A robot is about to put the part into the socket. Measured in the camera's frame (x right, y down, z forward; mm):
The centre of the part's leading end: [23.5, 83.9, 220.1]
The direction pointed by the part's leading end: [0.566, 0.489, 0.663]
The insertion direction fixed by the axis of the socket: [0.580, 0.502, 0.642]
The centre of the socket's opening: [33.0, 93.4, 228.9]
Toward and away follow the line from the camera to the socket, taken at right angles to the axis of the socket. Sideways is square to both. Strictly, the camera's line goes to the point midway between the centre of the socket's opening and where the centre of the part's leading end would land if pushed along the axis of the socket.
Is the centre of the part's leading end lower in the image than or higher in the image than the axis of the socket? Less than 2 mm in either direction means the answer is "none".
none
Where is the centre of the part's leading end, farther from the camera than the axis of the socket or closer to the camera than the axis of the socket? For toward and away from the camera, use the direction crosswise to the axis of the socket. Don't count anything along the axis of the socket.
Farther
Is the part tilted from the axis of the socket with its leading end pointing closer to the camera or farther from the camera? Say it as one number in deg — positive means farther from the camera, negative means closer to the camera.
1
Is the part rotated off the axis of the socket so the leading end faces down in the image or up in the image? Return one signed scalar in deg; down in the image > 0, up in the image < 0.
-1
